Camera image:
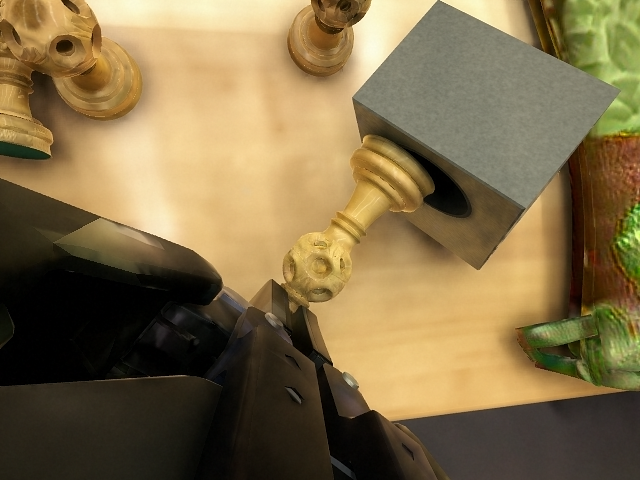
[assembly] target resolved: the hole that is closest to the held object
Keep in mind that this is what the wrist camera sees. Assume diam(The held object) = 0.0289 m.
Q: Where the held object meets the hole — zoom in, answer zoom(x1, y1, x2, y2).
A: zoom(260, 20, 540, 300)
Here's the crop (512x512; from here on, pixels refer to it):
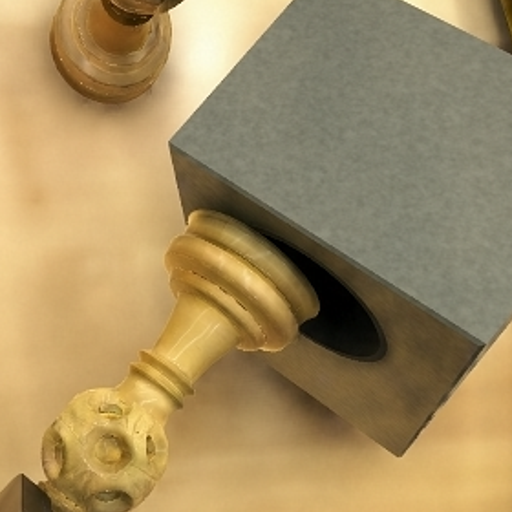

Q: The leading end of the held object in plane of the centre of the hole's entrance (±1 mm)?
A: yes

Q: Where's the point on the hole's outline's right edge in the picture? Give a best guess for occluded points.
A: (373, 355)

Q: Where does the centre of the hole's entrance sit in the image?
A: (300, 296)

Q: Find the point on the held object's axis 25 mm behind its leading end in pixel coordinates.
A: (165, 373)

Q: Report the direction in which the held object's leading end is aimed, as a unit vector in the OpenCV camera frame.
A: [0.63, -0.77, 0.10]

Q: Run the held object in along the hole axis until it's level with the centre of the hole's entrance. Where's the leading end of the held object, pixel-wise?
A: (255, 262)

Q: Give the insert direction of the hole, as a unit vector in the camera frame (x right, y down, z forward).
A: [0.65, -0.76, 0.08]

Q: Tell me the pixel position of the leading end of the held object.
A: (252, 266)

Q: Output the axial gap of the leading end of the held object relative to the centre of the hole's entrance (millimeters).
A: 1

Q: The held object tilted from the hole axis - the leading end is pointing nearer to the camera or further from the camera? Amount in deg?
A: 1° further

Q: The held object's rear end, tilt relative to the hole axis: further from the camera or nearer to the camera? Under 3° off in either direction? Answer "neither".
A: neither

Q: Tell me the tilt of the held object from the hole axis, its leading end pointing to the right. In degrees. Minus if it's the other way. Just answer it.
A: -1

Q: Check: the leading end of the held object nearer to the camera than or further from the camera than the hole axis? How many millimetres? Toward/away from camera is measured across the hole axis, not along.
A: 1 mm further
